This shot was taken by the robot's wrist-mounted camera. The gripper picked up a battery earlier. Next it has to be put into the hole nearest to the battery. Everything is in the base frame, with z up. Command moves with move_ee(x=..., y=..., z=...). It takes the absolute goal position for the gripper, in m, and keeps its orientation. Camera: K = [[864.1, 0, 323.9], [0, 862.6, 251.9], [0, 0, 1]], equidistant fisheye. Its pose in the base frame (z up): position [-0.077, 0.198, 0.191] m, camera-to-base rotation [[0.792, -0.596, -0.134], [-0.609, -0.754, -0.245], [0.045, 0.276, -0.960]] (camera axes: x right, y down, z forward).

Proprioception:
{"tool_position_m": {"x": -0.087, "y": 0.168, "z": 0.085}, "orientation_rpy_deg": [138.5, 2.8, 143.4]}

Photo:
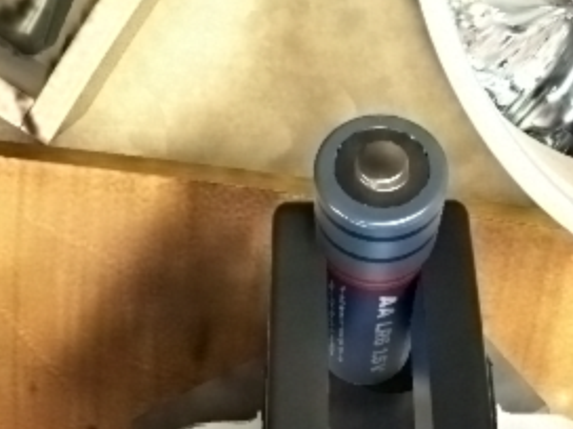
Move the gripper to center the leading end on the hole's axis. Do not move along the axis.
move_ee(x=-0.083, y=0.166, z=0.086)
